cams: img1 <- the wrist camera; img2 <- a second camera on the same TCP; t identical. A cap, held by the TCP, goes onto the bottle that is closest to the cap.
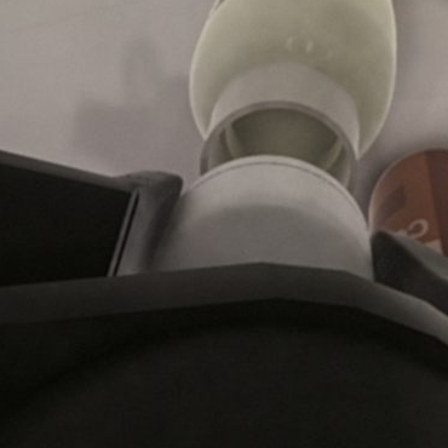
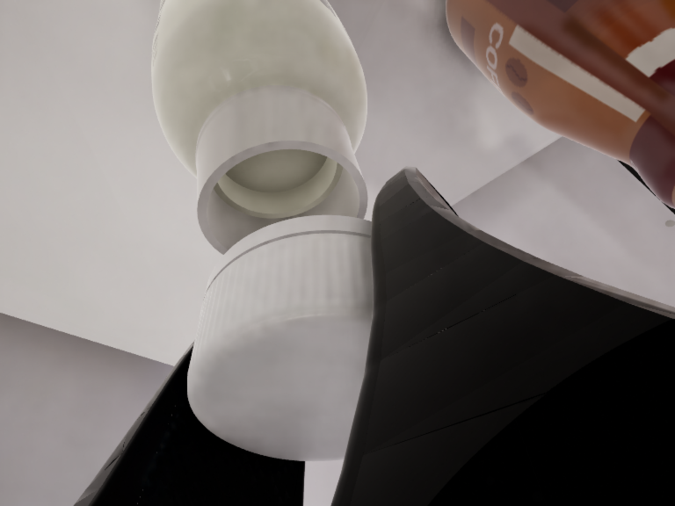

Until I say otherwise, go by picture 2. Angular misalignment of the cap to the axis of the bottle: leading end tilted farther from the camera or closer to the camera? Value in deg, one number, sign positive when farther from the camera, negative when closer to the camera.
8.8

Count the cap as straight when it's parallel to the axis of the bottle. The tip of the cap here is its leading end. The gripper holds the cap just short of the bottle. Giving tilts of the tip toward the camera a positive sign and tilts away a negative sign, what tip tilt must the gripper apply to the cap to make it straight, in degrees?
+8.8°

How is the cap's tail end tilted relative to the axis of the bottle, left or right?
left

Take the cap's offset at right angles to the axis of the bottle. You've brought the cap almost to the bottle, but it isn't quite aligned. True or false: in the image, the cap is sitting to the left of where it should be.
False

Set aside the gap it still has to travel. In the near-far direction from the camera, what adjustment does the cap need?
Move it nearer the camera.

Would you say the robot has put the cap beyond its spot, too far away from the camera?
Yes
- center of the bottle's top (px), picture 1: (279, 170)
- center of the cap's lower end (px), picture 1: (266, 254)
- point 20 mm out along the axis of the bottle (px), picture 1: (270, 229)
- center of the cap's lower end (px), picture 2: (323, 309)
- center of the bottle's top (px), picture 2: (285, 213)
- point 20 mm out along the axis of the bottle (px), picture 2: (301, 294)
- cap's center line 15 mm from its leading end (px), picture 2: (327, 387)
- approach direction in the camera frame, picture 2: [-0.20, -0.73, 0.65]
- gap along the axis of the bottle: 21.7 mm
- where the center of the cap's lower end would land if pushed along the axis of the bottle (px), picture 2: (304, 221)
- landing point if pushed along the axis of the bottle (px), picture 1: (276, 188)
